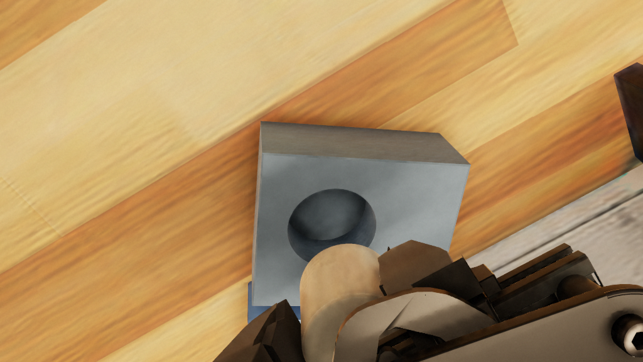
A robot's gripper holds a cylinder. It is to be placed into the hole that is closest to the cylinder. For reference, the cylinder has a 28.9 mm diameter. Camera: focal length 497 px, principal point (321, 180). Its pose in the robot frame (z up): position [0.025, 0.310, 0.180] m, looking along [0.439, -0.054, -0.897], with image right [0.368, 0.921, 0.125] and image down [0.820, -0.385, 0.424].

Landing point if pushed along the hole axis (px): (333, 239)
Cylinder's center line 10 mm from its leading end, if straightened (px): (352, 305)
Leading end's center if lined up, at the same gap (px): (344, 273)
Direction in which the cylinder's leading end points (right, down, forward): [-0.06, -0.29, 0.95]
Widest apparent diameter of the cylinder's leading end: 93 px
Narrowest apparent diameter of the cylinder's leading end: 83 px

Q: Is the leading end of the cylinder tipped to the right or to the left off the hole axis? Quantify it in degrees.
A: Right, 1.8°

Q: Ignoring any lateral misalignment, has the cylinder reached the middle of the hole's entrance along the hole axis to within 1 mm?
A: No

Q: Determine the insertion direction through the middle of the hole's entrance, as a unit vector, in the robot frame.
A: [0.00, 0.00, -1.00]

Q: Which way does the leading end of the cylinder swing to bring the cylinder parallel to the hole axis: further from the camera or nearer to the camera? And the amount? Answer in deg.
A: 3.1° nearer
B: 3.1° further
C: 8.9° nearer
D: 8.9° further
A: C

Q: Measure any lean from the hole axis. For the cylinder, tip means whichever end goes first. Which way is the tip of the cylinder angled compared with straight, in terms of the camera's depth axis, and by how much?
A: Away from the camera, 8.9°
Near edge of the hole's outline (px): (321, 190)

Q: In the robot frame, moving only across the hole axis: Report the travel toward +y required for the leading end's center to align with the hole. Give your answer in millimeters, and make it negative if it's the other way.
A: 1.1

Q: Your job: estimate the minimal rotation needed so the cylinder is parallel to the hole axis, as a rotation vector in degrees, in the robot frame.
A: [-1, 9, 0]

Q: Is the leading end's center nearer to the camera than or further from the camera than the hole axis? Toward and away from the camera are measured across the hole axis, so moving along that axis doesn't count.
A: Further

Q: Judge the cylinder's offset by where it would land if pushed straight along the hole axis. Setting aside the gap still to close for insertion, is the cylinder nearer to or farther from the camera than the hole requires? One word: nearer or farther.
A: farther

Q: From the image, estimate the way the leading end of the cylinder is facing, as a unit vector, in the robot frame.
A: [0.16, 0.01, -0.99]
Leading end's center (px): (346, 284)
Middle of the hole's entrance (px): (332, 229)
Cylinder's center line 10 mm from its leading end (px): (349, 301)
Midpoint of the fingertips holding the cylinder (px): (353, 311)
